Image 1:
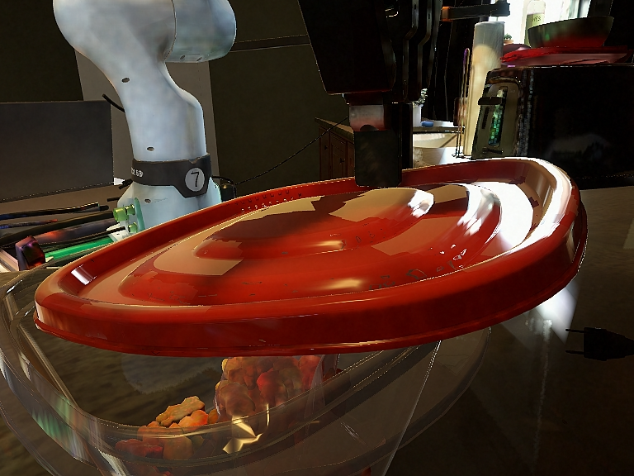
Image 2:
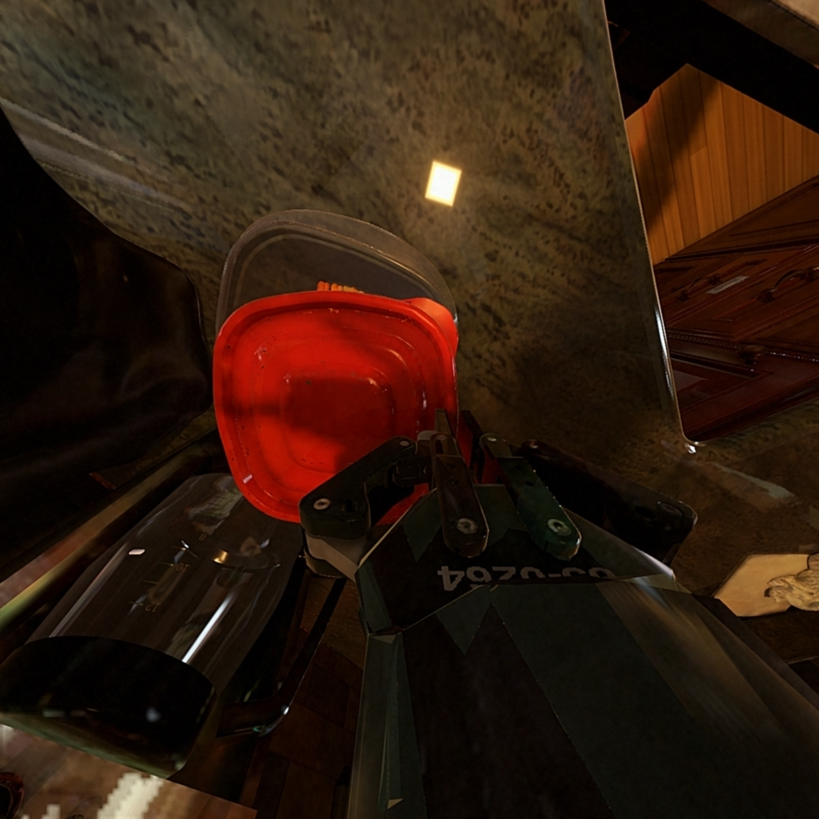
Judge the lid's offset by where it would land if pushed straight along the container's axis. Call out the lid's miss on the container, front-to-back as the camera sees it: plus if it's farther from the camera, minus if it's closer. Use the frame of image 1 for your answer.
-7.6 mm

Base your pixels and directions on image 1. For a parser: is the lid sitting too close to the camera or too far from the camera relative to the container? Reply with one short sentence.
It is too close to the camera.

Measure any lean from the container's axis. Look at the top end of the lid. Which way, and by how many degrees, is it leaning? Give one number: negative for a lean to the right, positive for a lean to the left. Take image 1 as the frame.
+9°

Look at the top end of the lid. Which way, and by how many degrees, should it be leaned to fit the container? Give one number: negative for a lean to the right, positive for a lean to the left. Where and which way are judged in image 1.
-9°

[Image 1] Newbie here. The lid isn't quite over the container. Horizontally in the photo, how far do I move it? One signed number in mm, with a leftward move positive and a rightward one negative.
+30.3 mm

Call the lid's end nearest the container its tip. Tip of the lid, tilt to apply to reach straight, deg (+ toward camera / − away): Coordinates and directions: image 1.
-5°

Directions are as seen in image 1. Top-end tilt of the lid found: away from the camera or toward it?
The top end is tilted 5° away from the camera.

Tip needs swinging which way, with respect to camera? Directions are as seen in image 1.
Away from the camera.
